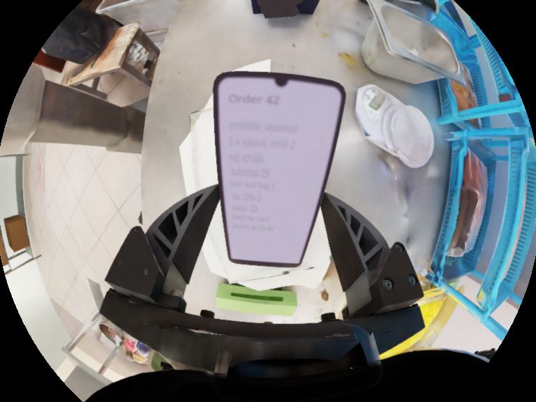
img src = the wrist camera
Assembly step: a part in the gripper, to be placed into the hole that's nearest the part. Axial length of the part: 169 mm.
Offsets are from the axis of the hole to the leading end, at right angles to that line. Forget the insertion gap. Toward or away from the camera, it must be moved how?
Away from the camera

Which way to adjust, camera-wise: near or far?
Far.

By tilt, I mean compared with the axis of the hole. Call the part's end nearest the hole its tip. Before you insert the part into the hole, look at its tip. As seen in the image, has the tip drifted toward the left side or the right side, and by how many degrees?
The right side, 3 degrees

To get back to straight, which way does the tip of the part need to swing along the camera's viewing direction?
Toward the camera
